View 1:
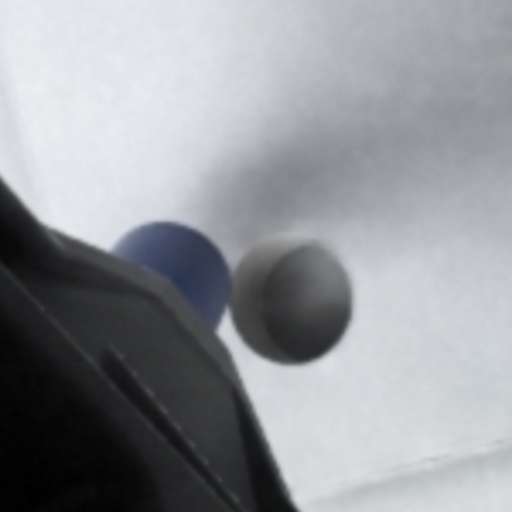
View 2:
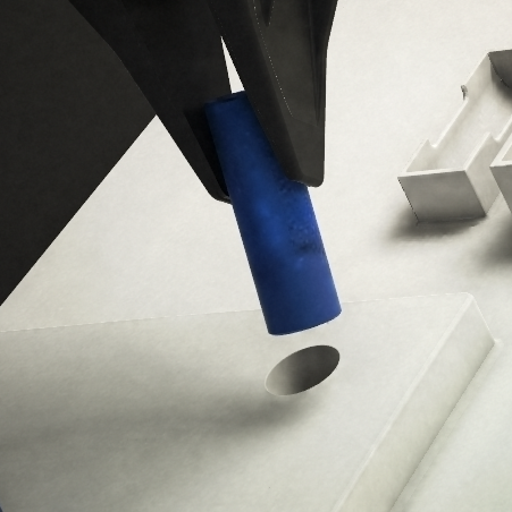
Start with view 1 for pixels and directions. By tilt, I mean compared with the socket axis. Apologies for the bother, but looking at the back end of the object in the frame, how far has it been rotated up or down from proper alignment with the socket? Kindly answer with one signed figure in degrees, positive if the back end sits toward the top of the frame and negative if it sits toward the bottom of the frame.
-18°

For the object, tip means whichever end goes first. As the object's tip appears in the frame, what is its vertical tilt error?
Tip tilted up

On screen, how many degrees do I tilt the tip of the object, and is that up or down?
18°, down

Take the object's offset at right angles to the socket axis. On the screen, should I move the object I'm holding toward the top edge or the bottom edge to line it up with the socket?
bottom

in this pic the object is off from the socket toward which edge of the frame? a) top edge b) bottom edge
a

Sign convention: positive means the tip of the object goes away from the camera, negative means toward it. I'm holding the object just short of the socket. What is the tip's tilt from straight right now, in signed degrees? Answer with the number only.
13

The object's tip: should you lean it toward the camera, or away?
toward

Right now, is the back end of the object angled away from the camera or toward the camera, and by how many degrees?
Toward the camera, 13 degrees

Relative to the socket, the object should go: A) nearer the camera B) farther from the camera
A

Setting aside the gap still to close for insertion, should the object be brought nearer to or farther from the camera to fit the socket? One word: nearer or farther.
nearer

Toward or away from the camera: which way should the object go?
Toward the camera
